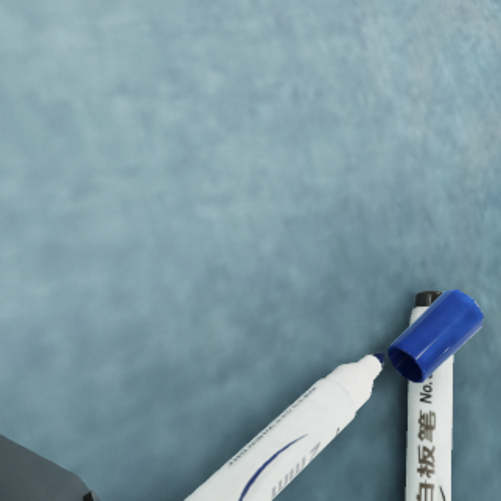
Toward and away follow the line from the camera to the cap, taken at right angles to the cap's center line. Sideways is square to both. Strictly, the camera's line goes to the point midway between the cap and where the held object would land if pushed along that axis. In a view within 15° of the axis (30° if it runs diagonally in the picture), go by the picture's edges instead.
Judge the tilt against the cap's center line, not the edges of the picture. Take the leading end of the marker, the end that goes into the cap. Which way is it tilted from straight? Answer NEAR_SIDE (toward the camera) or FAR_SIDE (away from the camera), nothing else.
FAR_SIDE

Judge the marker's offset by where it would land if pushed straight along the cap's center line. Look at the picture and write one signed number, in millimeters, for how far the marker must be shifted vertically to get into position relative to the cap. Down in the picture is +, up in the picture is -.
+7.0 mm

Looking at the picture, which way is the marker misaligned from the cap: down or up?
Up

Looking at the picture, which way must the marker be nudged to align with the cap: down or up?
Down
